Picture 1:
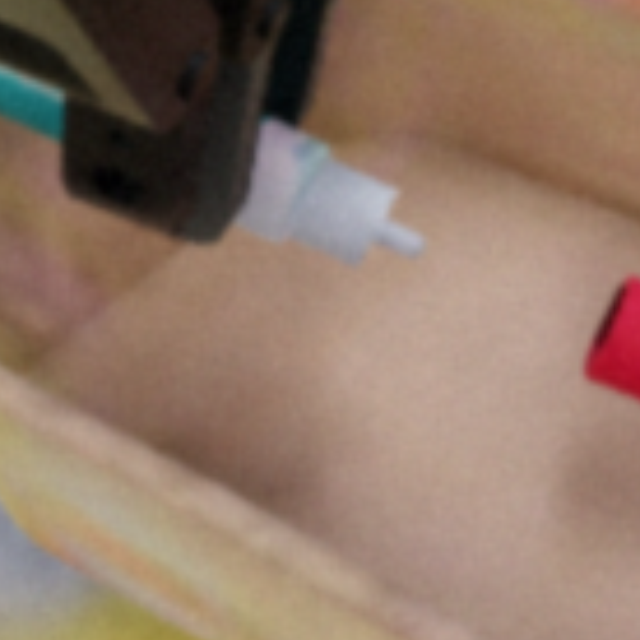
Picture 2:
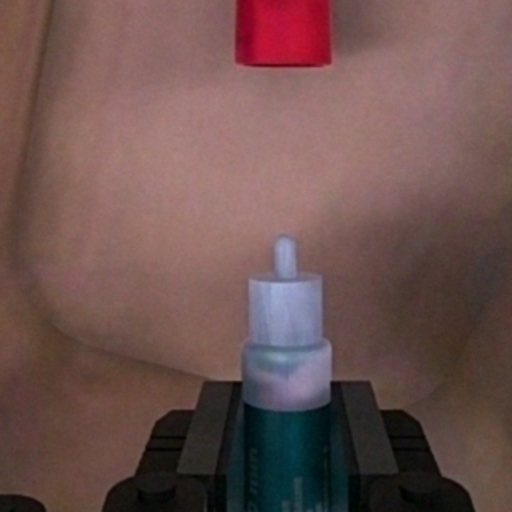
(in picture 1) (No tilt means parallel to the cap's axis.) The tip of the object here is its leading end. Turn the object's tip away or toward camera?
toward
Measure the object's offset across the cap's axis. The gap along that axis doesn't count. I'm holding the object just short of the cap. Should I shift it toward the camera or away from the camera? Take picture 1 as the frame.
I should shift it toward the camera.
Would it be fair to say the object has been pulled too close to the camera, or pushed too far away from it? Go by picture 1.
pushed
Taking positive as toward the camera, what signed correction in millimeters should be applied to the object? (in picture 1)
+1 mm
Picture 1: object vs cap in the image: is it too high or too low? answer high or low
low
